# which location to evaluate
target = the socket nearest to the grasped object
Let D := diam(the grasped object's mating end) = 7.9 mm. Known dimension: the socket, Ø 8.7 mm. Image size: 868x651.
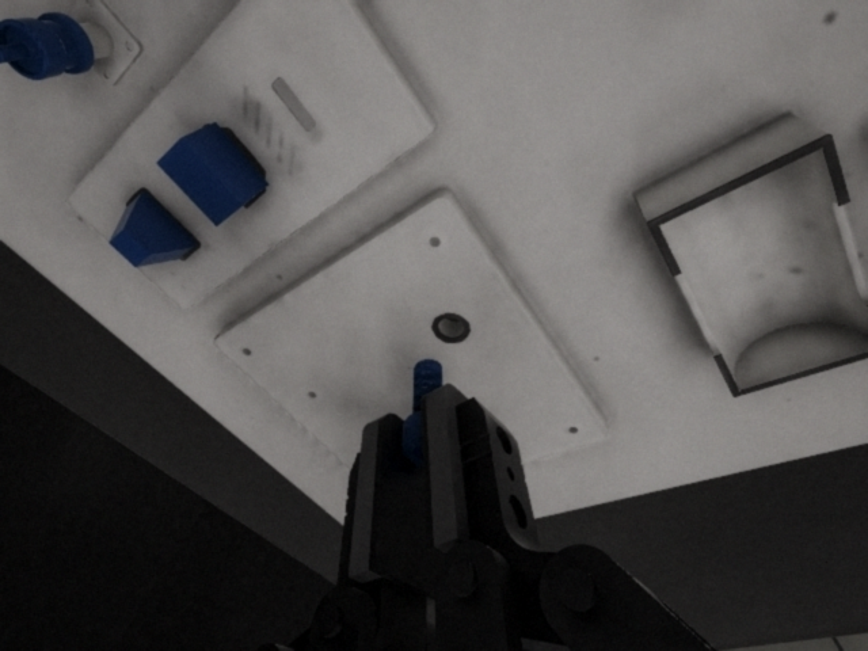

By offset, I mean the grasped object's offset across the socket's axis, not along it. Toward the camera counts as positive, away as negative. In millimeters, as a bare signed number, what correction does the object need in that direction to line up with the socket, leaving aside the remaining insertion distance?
-6.9
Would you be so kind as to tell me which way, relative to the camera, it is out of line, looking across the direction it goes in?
Toward the camera
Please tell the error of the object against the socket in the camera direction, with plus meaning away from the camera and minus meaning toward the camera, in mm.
-6.9 mm
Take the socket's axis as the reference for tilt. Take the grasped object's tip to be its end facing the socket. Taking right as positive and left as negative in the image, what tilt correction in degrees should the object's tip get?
11°
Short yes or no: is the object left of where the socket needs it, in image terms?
Yes
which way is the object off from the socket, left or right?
left
